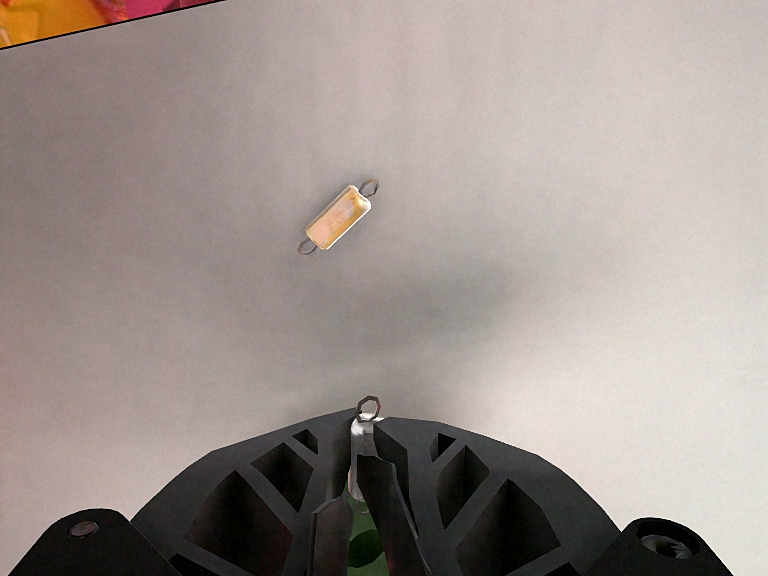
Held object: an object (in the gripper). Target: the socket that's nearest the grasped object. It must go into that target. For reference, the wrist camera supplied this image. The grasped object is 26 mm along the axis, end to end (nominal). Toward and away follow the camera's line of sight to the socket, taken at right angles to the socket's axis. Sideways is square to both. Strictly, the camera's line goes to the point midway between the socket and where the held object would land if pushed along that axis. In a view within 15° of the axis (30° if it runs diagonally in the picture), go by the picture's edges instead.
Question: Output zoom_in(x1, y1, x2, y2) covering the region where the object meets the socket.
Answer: zoom_in(170, 286, 460, 576)
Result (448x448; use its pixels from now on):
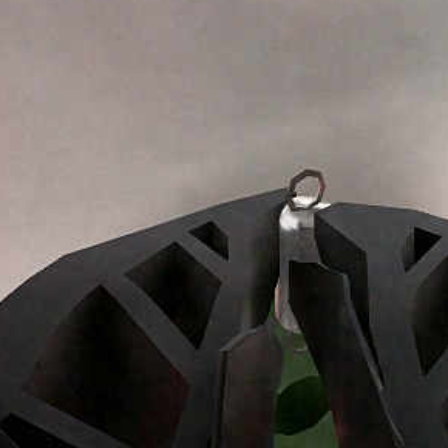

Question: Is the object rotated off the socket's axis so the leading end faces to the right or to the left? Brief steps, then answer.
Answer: Leading end at (304, 354)
20 mm back along its center line: (305, 216)
If it were straight, that would be at (236, 232)
The difference has a component of 67.1 px to the right
At about 8.21 px/mm, that's 67.1 / 8.21 = 8.2 mm
Its tail end leans asin(8.2 / 20) = 24° that way, so its leading end points to the left
=> left

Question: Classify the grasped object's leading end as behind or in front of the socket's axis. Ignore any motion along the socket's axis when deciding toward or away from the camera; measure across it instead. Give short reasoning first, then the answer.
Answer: Leading end at (304, 354), socket at (301, 404)
Gap along the axis ≈ 4.0 mm
Pushed straight in, it lands at (317, 377)
Its miss has a component of 13.2 px away from the viewer
Scale that way ≈ 4.83 px/mm
Offset = 13.2 / 4.83 = 2.7 mm
=> behind

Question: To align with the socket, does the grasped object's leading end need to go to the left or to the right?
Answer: left
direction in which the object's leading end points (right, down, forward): [-0.01, 0.96, 0.28]
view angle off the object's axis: 53°
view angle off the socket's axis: 54°
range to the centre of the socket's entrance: 13.0 cm
